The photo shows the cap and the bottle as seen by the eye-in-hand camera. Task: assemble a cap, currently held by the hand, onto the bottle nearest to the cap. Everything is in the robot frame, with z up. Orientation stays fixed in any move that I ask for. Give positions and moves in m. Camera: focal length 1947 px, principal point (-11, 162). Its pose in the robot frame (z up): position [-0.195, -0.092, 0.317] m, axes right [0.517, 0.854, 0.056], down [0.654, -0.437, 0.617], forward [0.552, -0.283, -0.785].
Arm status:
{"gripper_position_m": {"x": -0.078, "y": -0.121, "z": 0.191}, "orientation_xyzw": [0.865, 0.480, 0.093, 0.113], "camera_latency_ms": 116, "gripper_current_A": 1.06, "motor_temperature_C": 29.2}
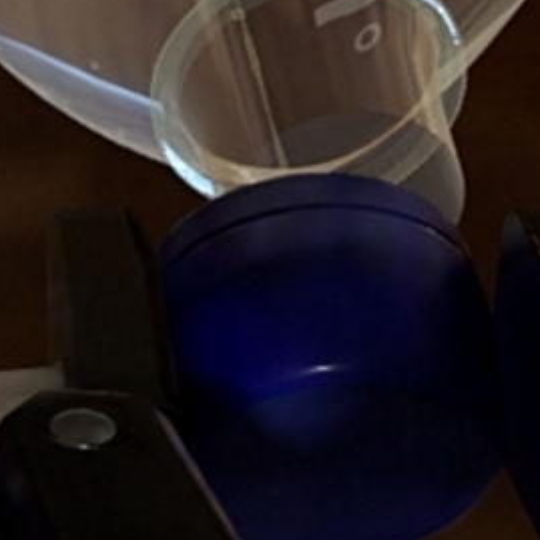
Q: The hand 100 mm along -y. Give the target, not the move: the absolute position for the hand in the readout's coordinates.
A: {"x": -0.078, "y": -0.221, "z": 0.191}

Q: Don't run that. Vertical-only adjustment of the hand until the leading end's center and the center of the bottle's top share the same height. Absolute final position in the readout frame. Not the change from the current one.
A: {"x": -0.078, "y": -0.121, "z": 0.183}
